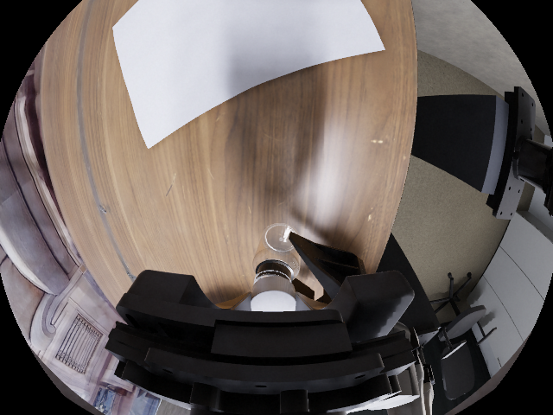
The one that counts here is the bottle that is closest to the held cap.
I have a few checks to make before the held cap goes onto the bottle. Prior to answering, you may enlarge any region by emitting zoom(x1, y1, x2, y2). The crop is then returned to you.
zoom(230, 260, 330, 360)
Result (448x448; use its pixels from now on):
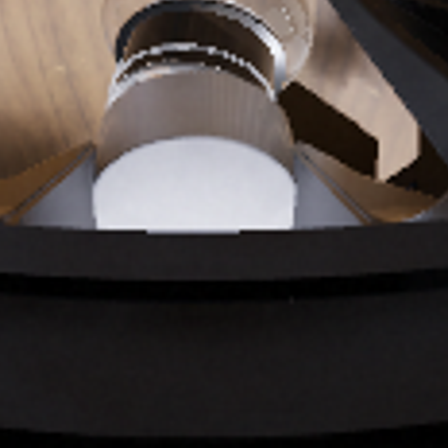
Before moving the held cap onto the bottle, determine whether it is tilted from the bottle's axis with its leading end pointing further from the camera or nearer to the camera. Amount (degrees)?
9° further
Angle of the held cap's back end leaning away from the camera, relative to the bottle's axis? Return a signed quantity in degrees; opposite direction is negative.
-9
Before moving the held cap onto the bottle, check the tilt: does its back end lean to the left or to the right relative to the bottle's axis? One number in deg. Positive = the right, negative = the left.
+7
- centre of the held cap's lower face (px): (198, 144)
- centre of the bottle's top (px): (188, 125)
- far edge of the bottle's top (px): (179, 174)
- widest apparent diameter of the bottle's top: 168 px
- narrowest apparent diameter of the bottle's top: 105 px
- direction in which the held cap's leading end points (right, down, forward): [-0.02, -0.32, 0.95]
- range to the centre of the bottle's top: 17.6 cm
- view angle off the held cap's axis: 43°
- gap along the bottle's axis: 4.4 mm
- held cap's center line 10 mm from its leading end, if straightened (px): (191, 185)
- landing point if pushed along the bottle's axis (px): (201, 127)
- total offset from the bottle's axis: 2.7 mm
